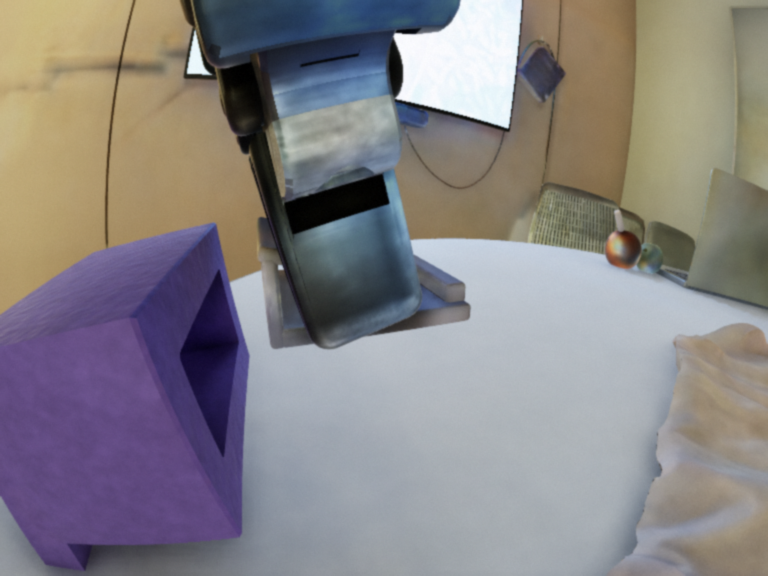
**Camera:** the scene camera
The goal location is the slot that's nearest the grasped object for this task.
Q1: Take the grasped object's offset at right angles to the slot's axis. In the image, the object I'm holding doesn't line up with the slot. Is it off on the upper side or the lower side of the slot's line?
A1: upper
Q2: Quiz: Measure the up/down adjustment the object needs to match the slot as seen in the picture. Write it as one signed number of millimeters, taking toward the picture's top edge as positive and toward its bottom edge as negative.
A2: -14 mm
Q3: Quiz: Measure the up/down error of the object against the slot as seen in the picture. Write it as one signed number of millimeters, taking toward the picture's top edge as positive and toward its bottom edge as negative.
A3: +14 mm
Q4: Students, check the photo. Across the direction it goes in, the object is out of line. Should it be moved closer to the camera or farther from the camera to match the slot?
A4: Closer
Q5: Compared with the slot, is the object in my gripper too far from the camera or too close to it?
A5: It's too far from the camera.
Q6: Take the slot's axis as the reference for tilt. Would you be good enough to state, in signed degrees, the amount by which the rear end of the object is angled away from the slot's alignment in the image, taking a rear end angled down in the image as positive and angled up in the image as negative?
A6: +4.7°
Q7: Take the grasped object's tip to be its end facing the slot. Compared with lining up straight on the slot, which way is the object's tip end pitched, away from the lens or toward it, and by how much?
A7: Toward the lens, 5.5°
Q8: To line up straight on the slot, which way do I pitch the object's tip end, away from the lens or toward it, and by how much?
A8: Away from the lens, 5.5°
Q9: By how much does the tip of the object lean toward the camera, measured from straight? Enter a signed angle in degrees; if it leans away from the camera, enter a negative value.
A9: 5.5°
